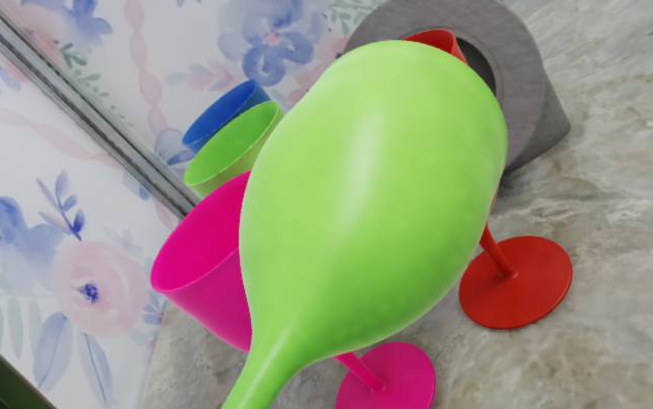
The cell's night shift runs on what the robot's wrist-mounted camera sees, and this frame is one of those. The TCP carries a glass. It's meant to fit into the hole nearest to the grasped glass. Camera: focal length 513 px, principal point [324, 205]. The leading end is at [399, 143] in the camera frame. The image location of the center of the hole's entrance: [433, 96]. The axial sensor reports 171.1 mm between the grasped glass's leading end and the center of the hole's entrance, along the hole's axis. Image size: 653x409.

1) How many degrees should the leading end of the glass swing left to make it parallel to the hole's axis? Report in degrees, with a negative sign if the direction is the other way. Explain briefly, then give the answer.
Leading end at [399, 143]
50 mm back along its center line: [360, 210]
If it were straight, that would be at [375, 178]
The difference has a component of 15.1 px left
At about 3.04 px/mm, that's 15.1 / 3.04 = 5.0 mm
Its back end leans asin(5.0 / 50) = 6° that way, so its leading end points right
Answer: +6

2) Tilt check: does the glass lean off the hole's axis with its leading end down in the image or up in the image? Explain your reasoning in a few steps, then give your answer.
Leading end at [399, 143]
50 mm back along its center line: [360, 210]
If it were straight, that would be at [375, 178]
The difference has a component of 36.0 px down in the image
At about 2.92 px/mm, that's 36.0 / 2.92 = 12.3 mm
Its back end leans asin(12.3 / 50) = 14° that way, so its leading end points up in the image
Answer: Up

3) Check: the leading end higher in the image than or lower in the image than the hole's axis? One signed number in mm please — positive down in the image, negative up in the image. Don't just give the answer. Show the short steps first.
Leading end at [399, 143], hole at [433, 96]
Gap along the axis ≈ 171.1 mm
Pushed straight in, it lands at [436, 89]
Its miss has a component of 7.0 px up in the image
Scale that way ≈ 1.44 px/mm
Offset = 7.0 / 1.44 = 4.9 mm
Answer: -4.9
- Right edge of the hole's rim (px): [495, 98]
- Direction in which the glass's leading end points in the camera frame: [0.37, -0.54, 0.76]
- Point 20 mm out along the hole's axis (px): [430, 100]
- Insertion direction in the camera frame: [0.28, -0.33, 0.90]
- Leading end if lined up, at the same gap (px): [394, 154]
